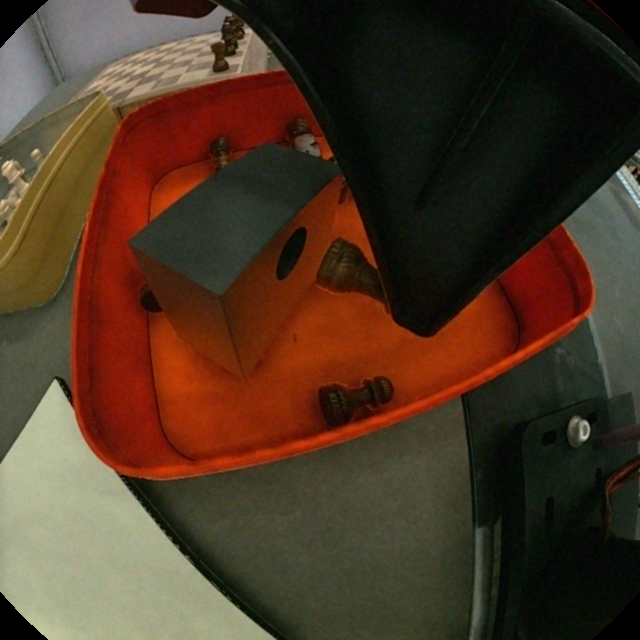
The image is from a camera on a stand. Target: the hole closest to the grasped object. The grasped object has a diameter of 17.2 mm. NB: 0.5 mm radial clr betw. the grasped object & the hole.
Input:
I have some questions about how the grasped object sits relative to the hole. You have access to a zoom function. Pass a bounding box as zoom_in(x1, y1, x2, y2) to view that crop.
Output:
zoom_in(240, 180, 400, 340)
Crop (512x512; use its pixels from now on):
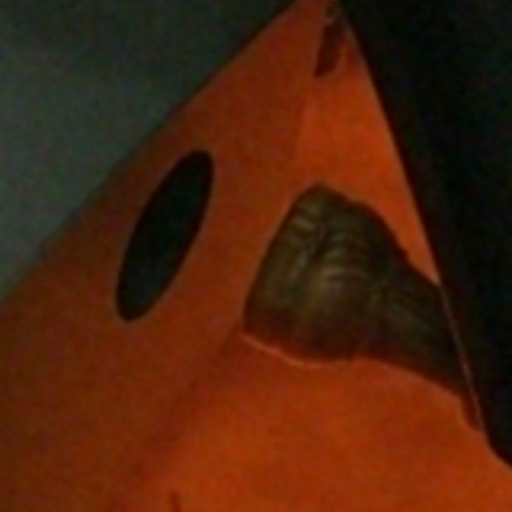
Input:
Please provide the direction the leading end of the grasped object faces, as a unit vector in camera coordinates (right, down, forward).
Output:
[-0.88, -0.46, 0.13]
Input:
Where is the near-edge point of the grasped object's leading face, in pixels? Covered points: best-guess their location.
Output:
(264, 250)
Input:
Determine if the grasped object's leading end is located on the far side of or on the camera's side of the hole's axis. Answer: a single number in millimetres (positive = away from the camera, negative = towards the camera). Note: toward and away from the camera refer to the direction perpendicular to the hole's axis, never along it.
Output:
3
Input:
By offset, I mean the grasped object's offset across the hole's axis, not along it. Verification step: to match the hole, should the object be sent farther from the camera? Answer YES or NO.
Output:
NO
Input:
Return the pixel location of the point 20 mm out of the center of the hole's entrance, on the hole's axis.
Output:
(354, 325)
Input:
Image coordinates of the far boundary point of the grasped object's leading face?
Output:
(294, 267)
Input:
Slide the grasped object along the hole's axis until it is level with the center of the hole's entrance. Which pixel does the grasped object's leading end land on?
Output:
(187, 216)
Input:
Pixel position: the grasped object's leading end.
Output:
(280, 259)
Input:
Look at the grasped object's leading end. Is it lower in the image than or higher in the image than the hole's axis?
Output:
Higher
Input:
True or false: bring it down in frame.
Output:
True
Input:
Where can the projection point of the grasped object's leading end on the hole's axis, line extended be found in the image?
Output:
(262, 281)
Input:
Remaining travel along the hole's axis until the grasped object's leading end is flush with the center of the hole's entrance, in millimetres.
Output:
10 mm
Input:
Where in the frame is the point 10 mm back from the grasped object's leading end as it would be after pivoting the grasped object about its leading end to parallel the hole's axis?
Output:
(373, 304)
